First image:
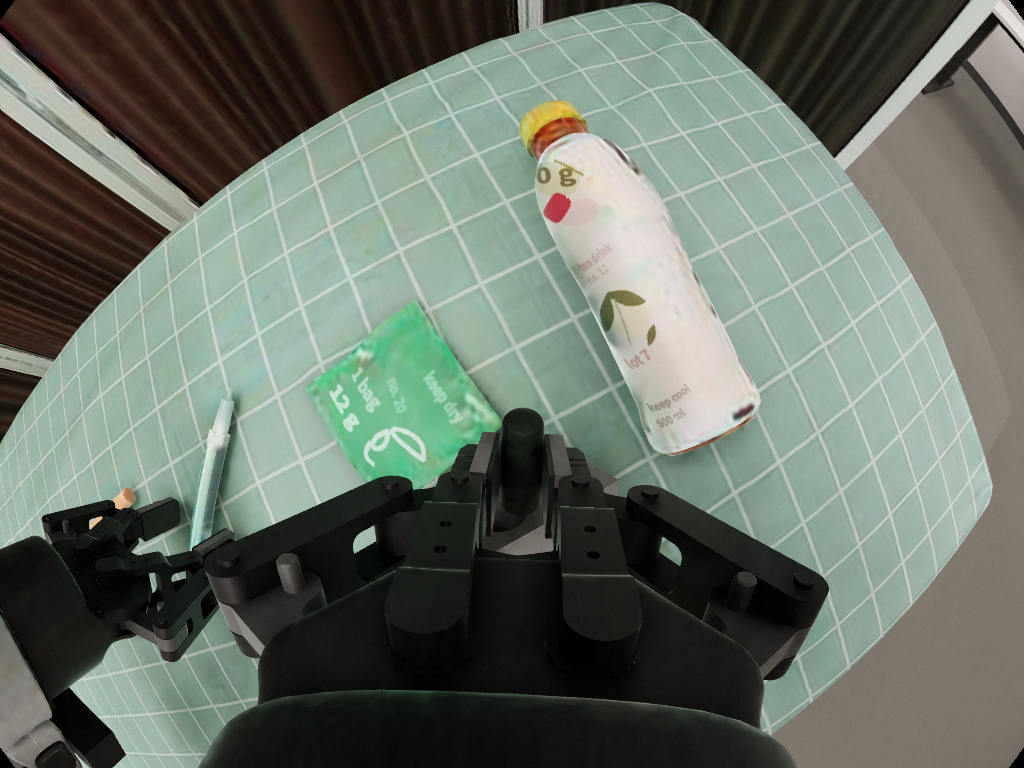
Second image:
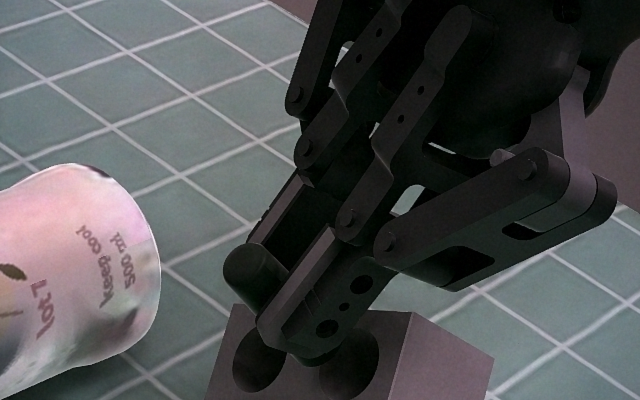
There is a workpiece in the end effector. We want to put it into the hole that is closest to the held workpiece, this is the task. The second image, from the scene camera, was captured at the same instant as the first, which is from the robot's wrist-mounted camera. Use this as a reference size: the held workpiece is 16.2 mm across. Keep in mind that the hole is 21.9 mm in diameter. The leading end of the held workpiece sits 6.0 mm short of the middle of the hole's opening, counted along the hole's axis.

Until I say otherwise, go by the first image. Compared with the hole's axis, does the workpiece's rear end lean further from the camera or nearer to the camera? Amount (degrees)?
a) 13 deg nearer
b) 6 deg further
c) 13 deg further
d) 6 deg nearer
a
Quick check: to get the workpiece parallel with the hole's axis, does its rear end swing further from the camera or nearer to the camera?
Further
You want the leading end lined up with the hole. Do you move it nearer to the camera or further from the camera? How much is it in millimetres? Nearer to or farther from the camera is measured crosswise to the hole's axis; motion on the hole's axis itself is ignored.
1.6 mm nearer
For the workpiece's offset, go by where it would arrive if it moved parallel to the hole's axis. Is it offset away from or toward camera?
Away
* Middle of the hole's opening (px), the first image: [498, 513]
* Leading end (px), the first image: [520, 499]
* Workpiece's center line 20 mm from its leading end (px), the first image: [521, 465]
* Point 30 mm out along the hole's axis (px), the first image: [496, 450]
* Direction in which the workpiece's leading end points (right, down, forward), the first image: [0.00, 0.80, 0.60]
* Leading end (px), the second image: [318, 342]
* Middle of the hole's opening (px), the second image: [348, 364]
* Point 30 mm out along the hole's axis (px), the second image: [278, 327]
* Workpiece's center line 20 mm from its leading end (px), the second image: [283, 305]
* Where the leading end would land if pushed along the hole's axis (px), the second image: [332, 349]
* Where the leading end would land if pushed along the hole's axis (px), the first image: [520, 510]
